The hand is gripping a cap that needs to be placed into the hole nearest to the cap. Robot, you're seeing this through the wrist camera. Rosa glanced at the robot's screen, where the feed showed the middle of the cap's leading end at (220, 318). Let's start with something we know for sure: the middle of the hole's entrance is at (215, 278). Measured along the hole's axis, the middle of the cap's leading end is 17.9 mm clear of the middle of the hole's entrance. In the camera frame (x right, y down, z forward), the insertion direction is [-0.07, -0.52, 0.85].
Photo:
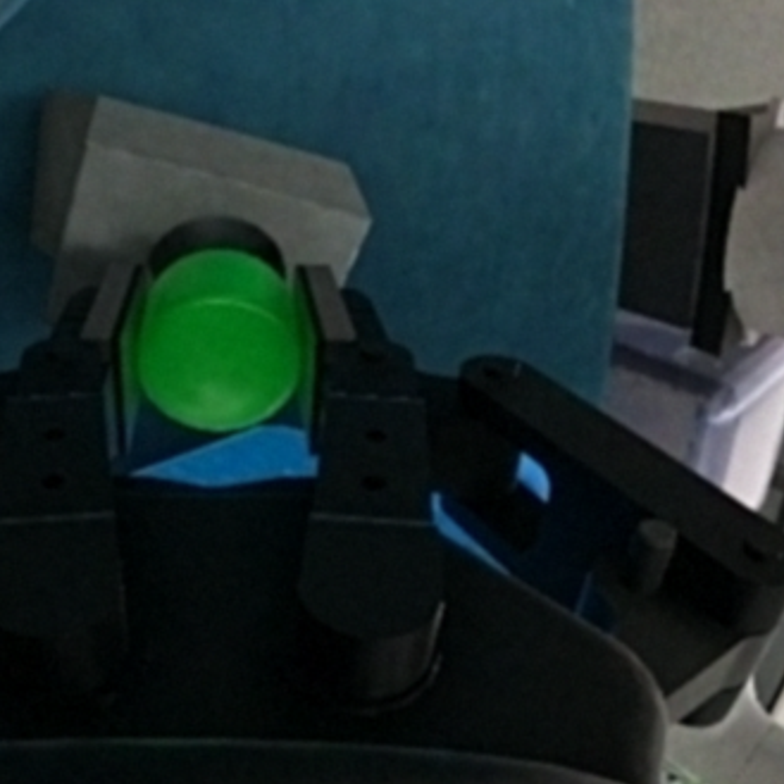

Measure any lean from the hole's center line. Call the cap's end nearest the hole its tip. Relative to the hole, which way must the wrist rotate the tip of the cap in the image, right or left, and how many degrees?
Left, 3 degrees

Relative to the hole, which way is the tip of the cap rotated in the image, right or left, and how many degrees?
Right, 3 degrees

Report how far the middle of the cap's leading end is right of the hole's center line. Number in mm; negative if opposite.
0

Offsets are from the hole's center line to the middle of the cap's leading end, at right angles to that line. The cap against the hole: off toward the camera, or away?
toward the camera

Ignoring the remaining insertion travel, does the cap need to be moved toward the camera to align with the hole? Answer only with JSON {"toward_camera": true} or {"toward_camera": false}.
{"toward_camera": false}

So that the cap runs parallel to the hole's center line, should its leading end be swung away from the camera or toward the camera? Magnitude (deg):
Toward, 7°

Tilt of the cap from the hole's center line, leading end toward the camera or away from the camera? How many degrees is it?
Away, 7°

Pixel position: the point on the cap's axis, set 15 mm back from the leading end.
(218, 356)

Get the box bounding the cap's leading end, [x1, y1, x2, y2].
[145, 250, 294, 380]

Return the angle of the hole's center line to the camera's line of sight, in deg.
32°

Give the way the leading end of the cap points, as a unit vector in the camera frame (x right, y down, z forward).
[-0.01, -0.43, 0.90]

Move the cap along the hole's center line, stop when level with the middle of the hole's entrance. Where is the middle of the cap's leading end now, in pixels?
(216, 272)

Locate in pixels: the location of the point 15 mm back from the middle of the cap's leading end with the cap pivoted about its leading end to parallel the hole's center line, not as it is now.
(223, 363)

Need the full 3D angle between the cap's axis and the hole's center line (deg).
7°
